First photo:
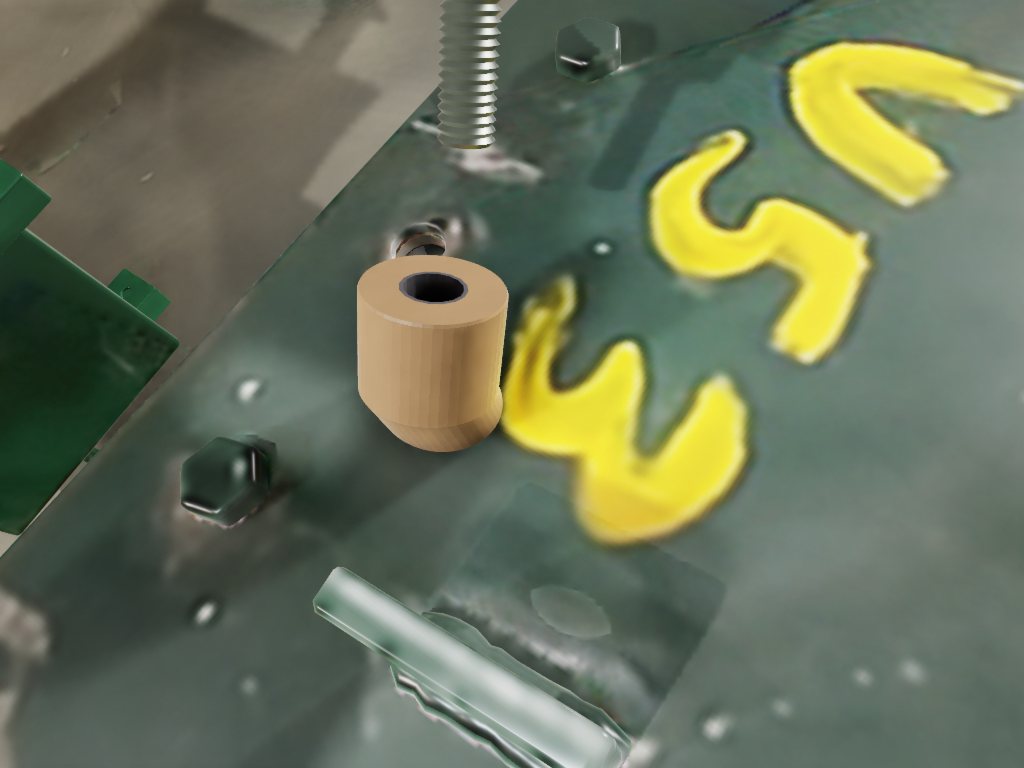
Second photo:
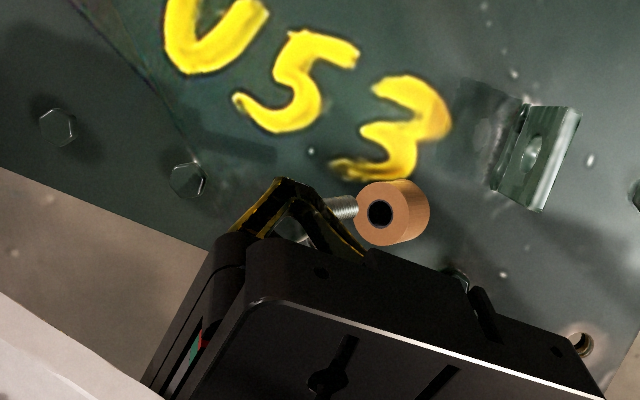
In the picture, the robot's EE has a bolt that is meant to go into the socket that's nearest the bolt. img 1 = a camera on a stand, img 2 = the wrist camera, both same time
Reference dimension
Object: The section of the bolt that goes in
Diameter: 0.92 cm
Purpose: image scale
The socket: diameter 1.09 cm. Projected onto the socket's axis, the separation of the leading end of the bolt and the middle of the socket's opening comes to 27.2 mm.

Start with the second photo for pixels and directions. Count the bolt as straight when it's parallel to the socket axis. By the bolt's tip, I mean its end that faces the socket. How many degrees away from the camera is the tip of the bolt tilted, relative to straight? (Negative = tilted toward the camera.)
-5°
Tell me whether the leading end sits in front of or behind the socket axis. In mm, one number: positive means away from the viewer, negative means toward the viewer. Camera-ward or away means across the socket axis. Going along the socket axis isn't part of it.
-1.7
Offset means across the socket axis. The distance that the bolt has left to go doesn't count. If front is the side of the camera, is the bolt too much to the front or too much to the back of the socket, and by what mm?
Too much to the front, 1.7 mm.
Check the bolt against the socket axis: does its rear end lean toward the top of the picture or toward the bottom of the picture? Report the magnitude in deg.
down, 2°
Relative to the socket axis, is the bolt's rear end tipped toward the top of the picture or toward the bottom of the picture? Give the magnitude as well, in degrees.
down, 2°
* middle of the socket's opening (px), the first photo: [433, 287]
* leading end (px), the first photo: [466, 143]
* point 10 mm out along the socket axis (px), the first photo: [436, 236]
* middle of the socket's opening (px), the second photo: [379, 214]
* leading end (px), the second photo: [349, 206]
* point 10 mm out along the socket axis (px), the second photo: [368, 215]
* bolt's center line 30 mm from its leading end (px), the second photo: [298, 216]
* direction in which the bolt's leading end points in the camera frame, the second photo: [0.62, -0.09, 0.78]
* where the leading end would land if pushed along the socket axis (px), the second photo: [382, 203]
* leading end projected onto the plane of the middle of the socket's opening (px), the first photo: [456, 294]
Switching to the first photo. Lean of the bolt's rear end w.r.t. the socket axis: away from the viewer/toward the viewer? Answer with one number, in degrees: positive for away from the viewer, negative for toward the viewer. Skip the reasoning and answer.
5
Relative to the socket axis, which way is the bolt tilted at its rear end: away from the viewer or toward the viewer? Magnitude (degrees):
away, 5°
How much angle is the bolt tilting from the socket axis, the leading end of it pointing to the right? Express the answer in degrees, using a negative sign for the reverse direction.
2
